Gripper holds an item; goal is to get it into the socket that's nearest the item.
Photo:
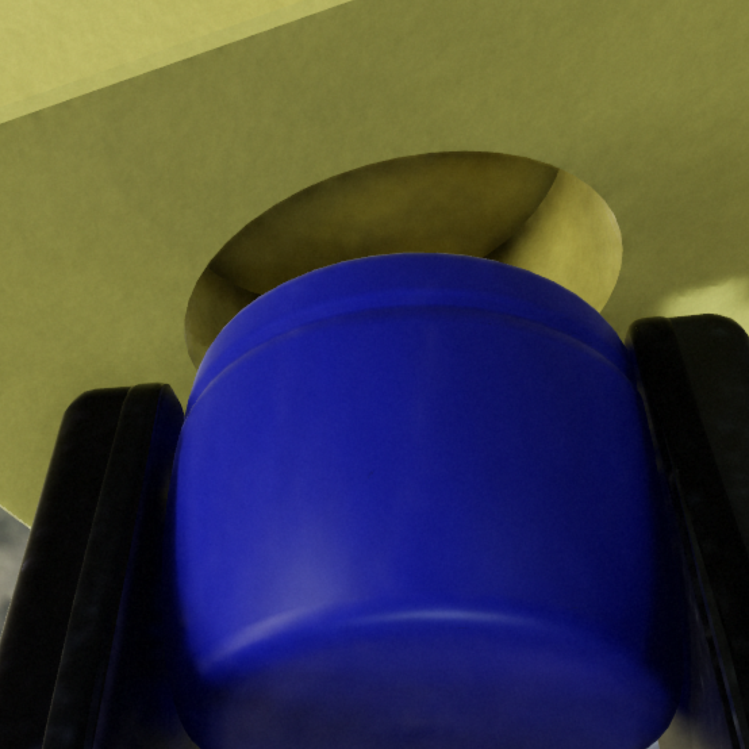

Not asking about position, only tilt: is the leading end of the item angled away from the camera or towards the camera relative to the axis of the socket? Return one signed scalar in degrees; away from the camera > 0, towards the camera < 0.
8

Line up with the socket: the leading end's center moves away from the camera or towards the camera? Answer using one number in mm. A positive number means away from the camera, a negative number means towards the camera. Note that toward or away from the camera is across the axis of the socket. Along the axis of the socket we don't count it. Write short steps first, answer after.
Leading end at (412, 390), socket at (407, 310)
Gap along the axis ≈ 9.7 mm
Pushed straight in, it lands at (384, 282)
Its miss has a component of 33.0 px towards the camera
Scale that way ≈ 7.61 px/mm
Offset = 33.0 / 7.61 = 4.3 mm
Answer: 4.3

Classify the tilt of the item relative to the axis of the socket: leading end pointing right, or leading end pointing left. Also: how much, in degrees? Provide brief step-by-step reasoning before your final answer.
Leading end at (412, 390)
20 mm back along its center line: (424, 671)
If it were straight, that would be at (488, 677)
The difference has a component of 59.7 px left
At about 17.33 px/mm, that's 59.7 / 17.33 = 3.4 mm
Its back end leans asin(3.4 / 20) = 10° that way, so its leading end points right
Answer: 10° right

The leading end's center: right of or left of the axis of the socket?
left
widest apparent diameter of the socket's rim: 447 px
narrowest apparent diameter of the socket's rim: 259 px
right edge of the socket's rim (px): (622, 252)
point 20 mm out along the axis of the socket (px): (472, 547)
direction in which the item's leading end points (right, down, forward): [0.00, -0.73, 0.68]
